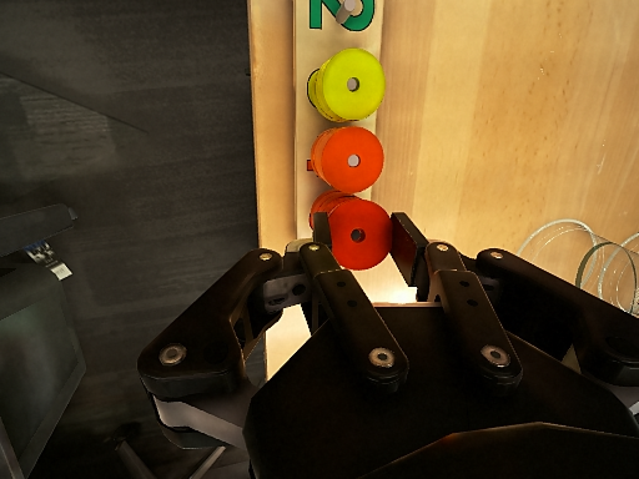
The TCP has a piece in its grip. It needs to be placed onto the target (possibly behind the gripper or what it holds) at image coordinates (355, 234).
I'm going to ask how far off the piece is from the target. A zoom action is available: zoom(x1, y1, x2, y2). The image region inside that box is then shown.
zoom(300, 170, 430, 300)
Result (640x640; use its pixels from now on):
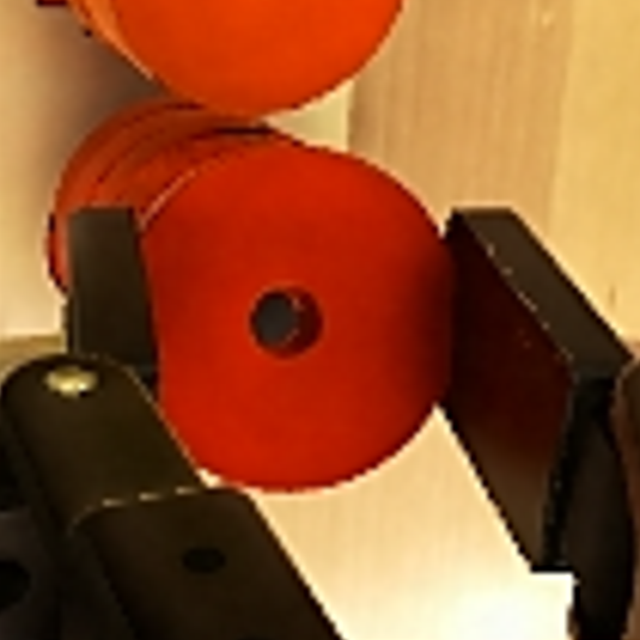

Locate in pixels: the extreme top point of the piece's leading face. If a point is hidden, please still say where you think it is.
(274, 147)

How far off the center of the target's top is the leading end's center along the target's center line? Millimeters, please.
8.2 mm

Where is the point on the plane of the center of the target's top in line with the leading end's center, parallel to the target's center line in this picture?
(253, 293)

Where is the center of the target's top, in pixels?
(271, 319)

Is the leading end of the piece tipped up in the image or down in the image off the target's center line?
down

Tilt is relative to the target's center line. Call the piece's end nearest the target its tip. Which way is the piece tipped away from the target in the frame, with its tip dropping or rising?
dropping

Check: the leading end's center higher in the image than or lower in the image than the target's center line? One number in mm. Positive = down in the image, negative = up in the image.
-3.3

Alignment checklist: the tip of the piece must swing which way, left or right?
left

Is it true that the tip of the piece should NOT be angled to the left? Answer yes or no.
no

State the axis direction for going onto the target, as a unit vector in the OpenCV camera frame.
[-0.19, -0.31, 0.93]

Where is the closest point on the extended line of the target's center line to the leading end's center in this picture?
(292, 340)

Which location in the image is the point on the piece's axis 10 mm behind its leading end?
(291, 321)

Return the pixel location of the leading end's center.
(274, 313)
